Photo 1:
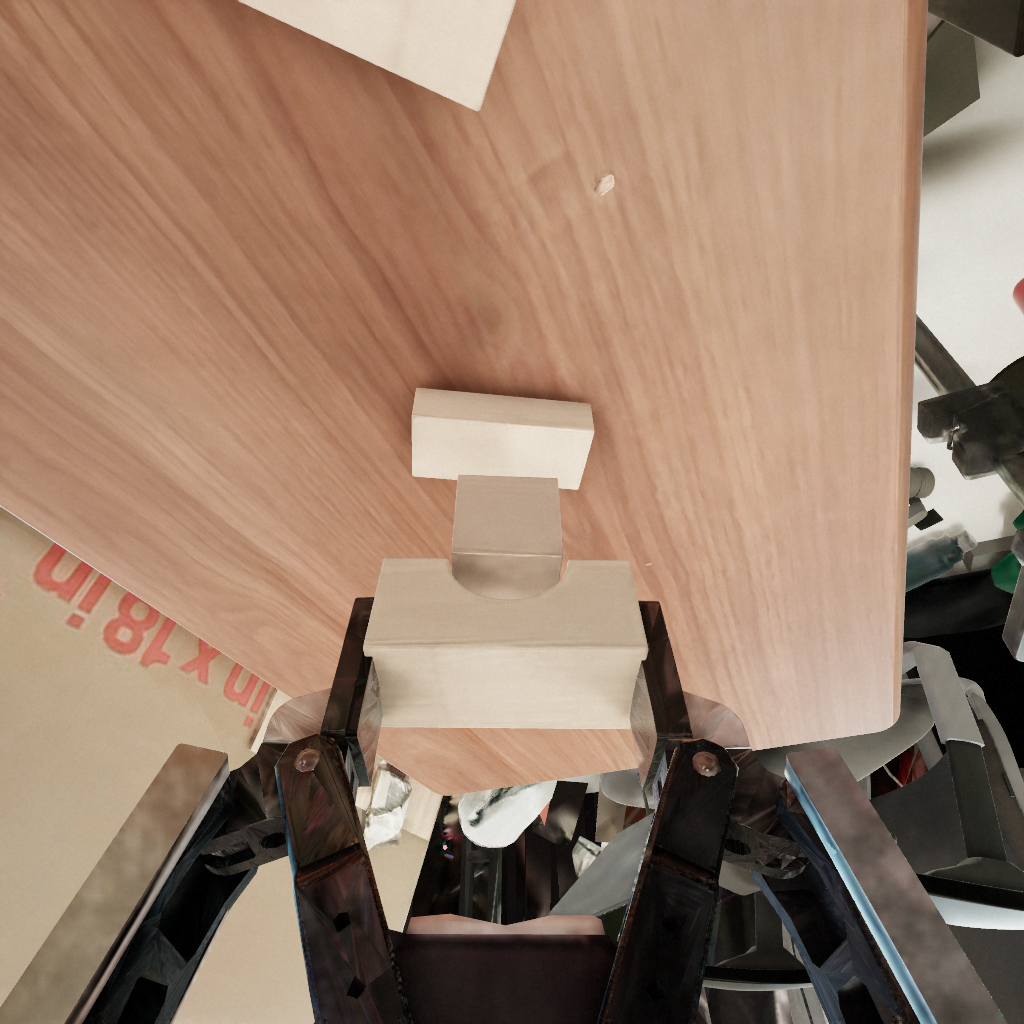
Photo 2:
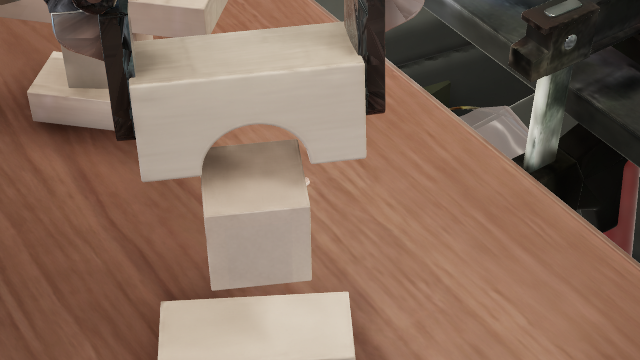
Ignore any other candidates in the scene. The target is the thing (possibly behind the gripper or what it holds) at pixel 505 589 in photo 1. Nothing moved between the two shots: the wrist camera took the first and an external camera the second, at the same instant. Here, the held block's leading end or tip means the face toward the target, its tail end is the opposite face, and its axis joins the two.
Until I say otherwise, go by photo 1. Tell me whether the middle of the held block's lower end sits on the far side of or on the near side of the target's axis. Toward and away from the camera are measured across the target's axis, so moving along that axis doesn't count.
Near side
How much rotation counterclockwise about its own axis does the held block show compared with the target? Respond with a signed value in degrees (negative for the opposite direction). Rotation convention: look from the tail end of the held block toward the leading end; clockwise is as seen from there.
1
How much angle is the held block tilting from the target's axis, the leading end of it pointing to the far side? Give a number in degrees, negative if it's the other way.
11
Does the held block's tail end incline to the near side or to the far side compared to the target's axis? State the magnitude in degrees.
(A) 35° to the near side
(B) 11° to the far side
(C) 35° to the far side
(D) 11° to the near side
D
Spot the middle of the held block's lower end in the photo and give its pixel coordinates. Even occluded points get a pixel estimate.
[506, 599]
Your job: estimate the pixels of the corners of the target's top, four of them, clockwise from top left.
[449, 553], [564, 556], [553, 620], [452, 618]
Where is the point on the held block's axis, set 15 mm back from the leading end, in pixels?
[505, 643]
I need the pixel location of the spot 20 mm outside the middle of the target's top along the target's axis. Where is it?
[504, 654]
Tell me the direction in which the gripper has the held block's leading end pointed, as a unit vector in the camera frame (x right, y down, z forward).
[0.00, -0.60, 0.80]
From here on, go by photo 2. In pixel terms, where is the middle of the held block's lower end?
[250, 146]
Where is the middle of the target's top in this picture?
[252, 175]
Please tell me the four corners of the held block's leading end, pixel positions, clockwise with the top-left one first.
[139, 133], [348, 111], [367, 159], [141, 183]
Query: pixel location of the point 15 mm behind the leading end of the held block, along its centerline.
[246, 97]
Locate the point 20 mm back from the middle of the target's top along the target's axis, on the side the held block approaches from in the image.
[248, 118]
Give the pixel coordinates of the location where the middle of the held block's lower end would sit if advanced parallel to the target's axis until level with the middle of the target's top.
[251, 164]
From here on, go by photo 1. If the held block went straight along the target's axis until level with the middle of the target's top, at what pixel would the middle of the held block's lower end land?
[506, 578]
